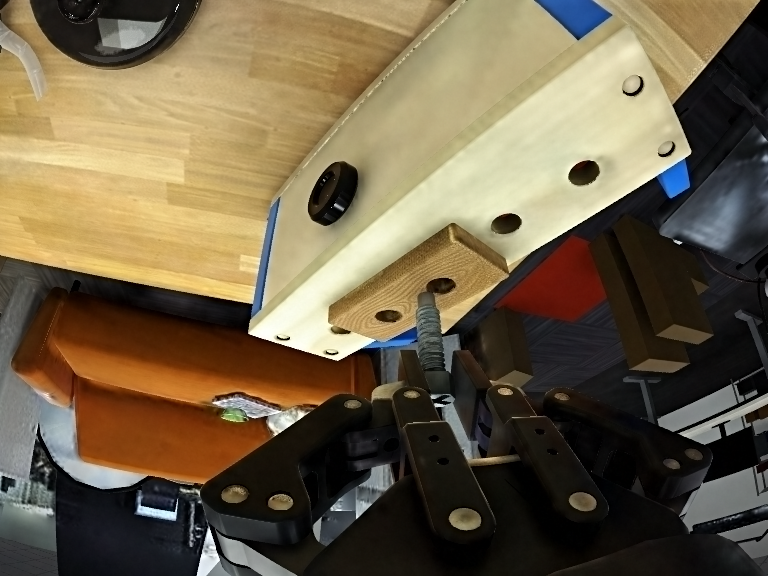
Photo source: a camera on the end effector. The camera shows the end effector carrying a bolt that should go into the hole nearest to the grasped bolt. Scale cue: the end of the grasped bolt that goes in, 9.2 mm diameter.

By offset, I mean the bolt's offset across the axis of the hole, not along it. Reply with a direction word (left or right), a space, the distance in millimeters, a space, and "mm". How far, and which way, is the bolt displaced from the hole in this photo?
left 7.4 mm
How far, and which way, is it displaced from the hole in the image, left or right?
7.4 mm left
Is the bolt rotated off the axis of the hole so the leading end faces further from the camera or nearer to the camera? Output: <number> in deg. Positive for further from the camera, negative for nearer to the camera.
2.7
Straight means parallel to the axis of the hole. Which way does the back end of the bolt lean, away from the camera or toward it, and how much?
Toward the camera, 2.7 degrees.
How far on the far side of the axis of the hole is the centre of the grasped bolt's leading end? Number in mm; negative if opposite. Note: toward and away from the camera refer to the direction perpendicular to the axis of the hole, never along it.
6.4
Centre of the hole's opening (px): (440, 286)
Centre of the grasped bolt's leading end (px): (425, 296)
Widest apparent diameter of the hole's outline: 28 px
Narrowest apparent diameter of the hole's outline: 15 px
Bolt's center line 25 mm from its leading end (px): (430, 342)
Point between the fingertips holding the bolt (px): (432, 372)
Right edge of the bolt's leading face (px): (434, 295)
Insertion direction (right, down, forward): [-0.03, -0.84, 0.54]
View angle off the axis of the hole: 57.6 degrees
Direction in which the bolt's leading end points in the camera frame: [-0.02, -0.81, 0.58]
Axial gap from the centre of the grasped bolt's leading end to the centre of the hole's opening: 0.4 mm
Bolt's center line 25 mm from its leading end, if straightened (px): (430, 344)
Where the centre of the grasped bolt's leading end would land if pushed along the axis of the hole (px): (425, 295)
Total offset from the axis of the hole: 9.8 mm
